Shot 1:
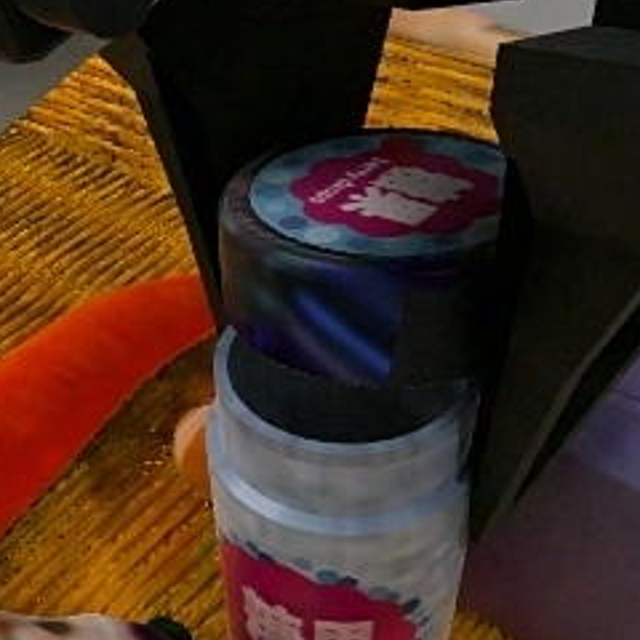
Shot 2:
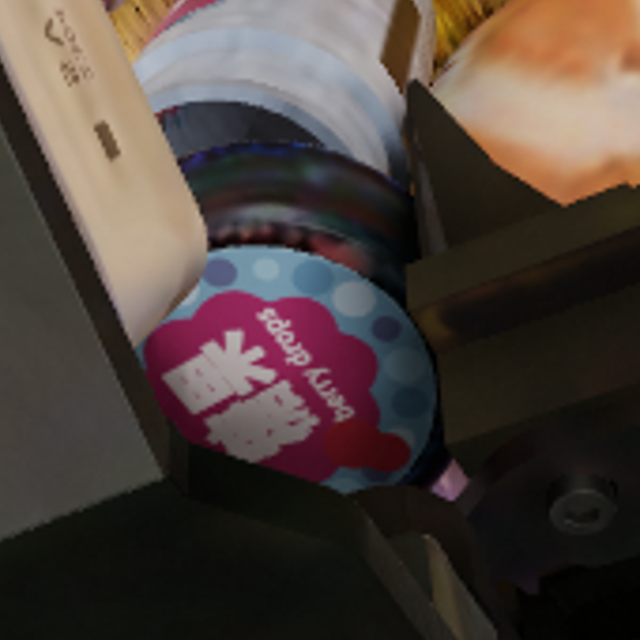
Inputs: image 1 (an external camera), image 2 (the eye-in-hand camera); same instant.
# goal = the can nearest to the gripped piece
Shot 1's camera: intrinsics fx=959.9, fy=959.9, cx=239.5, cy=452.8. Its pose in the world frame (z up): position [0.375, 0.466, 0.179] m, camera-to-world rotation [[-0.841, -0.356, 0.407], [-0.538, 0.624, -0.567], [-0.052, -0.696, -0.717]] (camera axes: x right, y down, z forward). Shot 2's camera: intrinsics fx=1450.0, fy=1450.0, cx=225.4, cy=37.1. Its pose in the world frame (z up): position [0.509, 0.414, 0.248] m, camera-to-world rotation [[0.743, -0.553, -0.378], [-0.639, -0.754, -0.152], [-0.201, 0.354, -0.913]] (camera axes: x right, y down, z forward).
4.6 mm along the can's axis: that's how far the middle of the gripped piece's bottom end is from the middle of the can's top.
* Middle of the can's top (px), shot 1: [346, 358]
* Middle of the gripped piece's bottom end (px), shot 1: [384, 295]
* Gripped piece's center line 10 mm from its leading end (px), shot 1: [388, 235]
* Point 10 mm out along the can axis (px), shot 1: [348, 304]
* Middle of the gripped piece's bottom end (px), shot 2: [273, 310]
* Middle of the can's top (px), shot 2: [227, 227]
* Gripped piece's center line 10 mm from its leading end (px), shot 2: [267, 357]
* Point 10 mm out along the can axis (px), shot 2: [211, 265]
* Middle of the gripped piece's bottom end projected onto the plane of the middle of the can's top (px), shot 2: [279, 292]
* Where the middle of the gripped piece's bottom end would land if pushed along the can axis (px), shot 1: [383, 319]
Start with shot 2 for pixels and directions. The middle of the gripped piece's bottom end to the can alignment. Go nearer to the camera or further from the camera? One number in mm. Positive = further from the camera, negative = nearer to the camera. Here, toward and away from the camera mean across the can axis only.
-6
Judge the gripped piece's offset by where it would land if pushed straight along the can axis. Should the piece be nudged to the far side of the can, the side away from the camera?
No
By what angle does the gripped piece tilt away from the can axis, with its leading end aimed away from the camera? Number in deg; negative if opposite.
0
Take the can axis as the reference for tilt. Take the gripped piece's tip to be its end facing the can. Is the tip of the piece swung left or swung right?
It's swung left.
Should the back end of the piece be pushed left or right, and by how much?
Left, 6°
